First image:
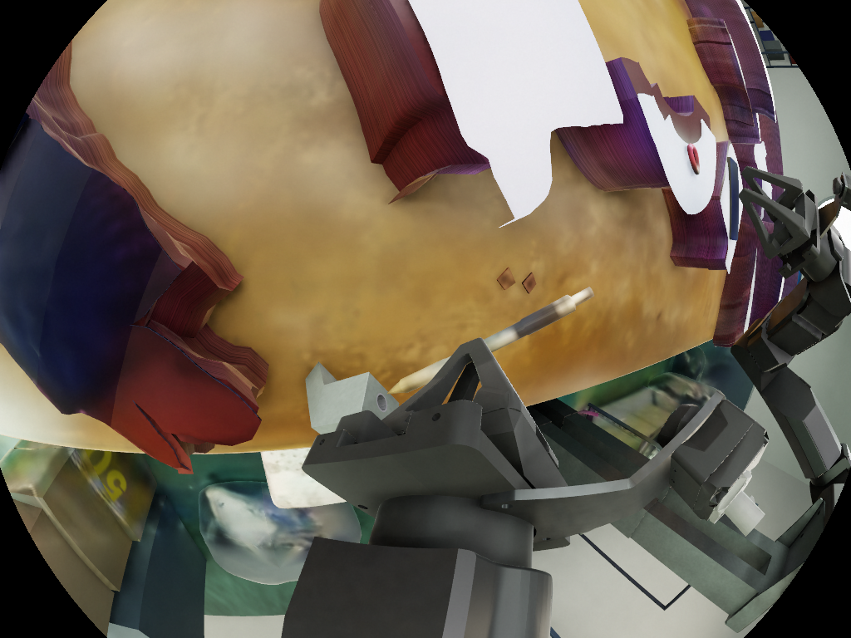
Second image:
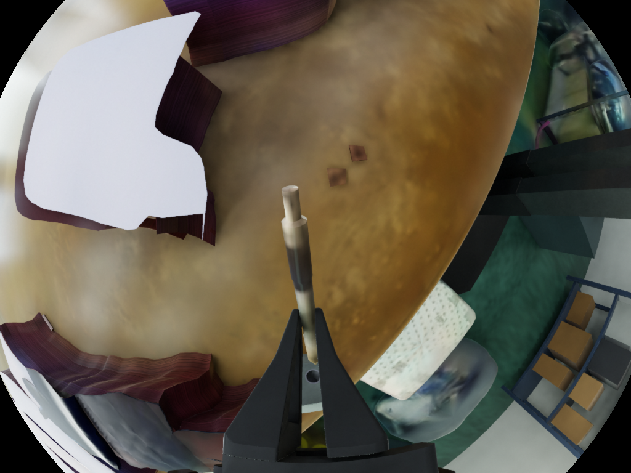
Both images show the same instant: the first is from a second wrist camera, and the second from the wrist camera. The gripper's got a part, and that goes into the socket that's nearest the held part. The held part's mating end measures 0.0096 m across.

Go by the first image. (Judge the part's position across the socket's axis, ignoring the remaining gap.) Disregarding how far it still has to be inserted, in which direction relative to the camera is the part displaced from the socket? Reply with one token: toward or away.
away
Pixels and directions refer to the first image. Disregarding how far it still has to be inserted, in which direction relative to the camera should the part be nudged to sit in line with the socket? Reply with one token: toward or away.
toward
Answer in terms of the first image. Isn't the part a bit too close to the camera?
No
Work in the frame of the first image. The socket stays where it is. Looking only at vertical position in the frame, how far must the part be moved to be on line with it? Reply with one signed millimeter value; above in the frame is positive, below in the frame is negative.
-4.9 mm
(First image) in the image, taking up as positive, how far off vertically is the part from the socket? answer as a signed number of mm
+4.9 mm
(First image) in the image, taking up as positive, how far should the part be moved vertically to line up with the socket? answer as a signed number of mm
-4.9 mm
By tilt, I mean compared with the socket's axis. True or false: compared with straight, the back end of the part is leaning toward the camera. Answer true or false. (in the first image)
true
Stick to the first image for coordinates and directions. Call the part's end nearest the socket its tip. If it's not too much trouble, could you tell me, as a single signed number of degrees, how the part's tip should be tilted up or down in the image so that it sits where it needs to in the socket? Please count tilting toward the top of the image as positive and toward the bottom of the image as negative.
+8°
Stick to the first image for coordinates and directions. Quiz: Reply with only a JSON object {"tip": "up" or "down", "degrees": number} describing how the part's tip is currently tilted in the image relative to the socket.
{"tip": "down", "degrees": 8}
